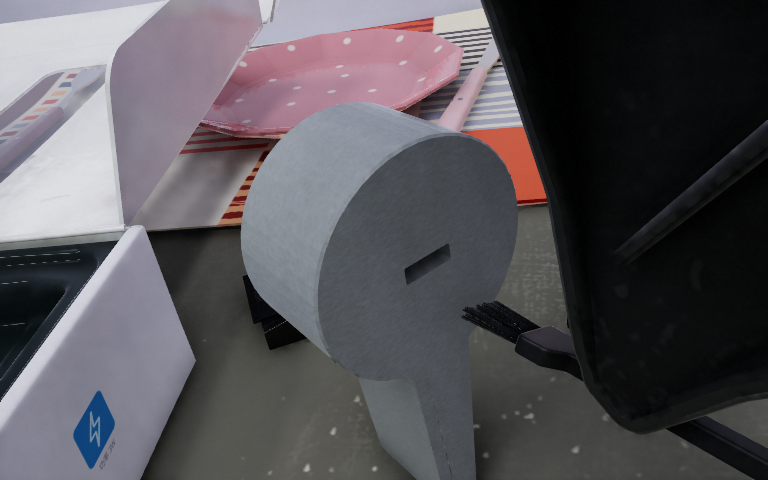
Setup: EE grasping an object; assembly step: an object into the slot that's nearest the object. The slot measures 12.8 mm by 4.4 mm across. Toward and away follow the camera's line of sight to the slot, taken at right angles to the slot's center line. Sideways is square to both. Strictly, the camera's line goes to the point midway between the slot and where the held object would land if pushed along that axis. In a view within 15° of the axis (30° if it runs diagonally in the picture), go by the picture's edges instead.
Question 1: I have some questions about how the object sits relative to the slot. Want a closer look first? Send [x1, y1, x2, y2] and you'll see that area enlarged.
[290, 190, 560, 460]
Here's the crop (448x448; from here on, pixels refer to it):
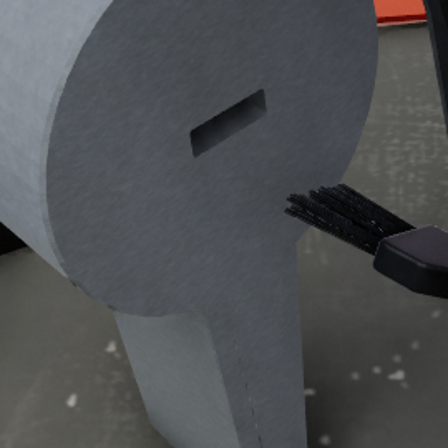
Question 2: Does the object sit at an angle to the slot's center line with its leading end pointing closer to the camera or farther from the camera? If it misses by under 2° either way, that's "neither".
closer
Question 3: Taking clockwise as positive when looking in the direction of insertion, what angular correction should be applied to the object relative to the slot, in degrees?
-28°
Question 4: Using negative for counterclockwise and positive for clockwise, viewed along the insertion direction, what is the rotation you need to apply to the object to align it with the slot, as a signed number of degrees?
-28°
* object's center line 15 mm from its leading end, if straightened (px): x=407, y=252
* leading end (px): x=310, y=194
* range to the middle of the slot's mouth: 14.5 cm
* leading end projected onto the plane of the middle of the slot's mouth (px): x=220, y=141
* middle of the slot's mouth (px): x=229, y=122
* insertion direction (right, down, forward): [-0.61, -0.35, 0.71]
